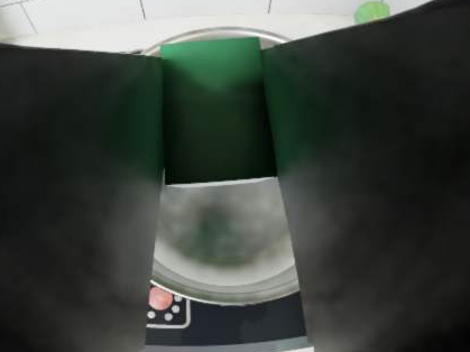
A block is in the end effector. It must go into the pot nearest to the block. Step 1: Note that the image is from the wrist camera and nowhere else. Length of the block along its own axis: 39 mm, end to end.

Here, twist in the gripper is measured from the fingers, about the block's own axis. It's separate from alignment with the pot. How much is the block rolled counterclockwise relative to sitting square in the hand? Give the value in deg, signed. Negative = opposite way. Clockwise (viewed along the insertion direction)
0.8
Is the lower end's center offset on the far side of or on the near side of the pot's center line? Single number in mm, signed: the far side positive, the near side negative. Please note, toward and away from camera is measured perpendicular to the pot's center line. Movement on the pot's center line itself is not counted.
-2.0
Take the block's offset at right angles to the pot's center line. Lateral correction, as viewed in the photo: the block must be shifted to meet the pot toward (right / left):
Right
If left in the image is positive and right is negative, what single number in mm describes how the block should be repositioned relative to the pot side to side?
-7.0 mm
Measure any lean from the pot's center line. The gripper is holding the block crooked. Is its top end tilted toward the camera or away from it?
toward
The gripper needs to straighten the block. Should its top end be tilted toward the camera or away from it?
away
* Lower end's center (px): (215, 135)
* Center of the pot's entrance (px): (234, 138)
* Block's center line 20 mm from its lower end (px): (215, 123)
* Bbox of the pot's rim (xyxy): [88, 29, 374, 296]
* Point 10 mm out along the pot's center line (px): (236, 126)
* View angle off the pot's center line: 25.9°
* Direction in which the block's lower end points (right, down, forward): [0.08, 0.26, 0.96]
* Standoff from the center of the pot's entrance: 5.3 mm
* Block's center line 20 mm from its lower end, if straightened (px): (216, 106)
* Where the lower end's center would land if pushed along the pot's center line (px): (215, 141)
